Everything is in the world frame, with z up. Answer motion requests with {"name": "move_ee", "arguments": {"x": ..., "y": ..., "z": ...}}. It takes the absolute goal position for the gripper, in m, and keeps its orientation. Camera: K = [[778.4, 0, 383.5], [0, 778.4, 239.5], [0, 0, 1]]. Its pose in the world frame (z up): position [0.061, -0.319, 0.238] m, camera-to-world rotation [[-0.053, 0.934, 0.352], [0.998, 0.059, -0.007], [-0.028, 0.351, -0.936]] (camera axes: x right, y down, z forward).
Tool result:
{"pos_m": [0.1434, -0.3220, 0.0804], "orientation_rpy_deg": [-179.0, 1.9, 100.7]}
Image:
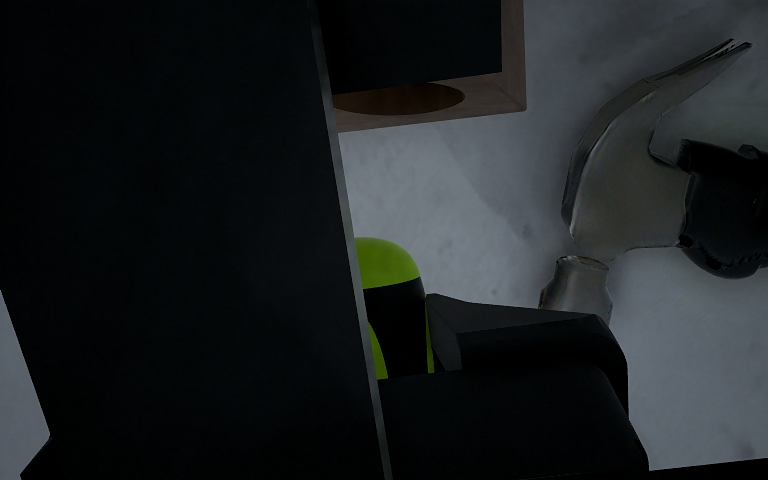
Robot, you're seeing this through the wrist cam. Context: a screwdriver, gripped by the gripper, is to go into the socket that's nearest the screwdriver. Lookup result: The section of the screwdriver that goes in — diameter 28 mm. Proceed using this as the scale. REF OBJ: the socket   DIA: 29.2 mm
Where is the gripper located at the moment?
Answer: [0.1434, -0.3220, 0.0804]
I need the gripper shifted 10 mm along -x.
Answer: {"name": "move_ee", "arguments": {"x": 0.1334, "y": -0.3220, "z": 0.0804}}
